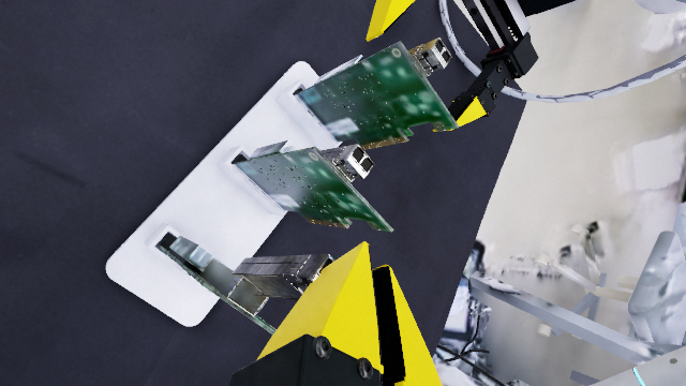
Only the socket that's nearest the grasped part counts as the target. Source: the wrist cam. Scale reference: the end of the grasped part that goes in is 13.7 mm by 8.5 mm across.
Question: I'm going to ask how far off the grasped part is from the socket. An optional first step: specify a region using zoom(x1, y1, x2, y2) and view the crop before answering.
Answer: zoom(210, 210, 340, 340)
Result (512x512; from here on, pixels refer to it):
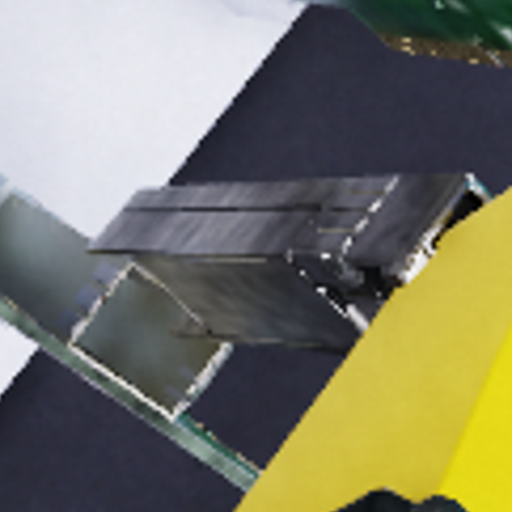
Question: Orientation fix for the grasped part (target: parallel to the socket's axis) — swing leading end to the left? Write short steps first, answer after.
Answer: Leading end at (152,262)
30 mm back along its center line: (305,267)
If it were straight, that would be at (270,327)
The difference has a component of 38.1 px to the right
At about 10.67 px/mm, that's 38.1 / 10.67 = 3.6 mm
Its tail end leans asin(3.6 / 30) = 7° that way, so its leading end points to the left
Answer: no
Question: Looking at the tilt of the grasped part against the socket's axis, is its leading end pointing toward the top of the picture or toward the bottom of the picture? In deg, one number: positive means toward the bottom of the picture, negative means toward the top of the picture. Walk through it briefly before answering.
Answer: Leading end at (152,262)
30 mm back along its center line: (305,267)
If it were straight, that would be at (270,327)
The difference has a component of 52.8 px toward the top of the picture
At about 11.43 px/mm, that's 52.8 / 11.43 = 4.6 mm
Its tail end leans asin(4.6 / 30) = 9° that way, so its leading end points toward the bottom of the picture
Answer: 9
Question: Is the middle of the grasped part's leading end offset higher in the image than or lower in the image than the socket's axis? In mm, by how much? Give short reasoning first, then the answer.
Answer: Leading end at (152,262), socket at (151,341)
Gap along the axis ≈ 1.3 mm
Pushed straight in, it lands at (148,259)
Its miss has a component of 82.0 px toward the top of the picture
Scale that way ≈ 9.59 px/mm
Offset = 82.0 / 9.59 = 8.6 mm
Answer: higher, 8.6 mm
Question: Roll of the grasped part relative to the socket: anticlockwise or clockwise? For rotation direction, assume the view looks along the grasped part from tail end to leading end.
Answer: clockwise
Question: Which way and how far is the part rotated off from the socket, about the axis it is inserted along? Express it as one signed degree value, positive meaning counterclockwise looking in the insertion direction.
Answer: -8°
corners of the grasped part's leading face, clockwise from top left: (135,186), (220,274), (169,337), (79,249)
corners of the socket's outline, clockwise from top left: (131,264), (228,337), (171,416), (70,345)
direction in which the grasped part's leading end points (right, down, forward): [-0.64, 0.15, 0.75]
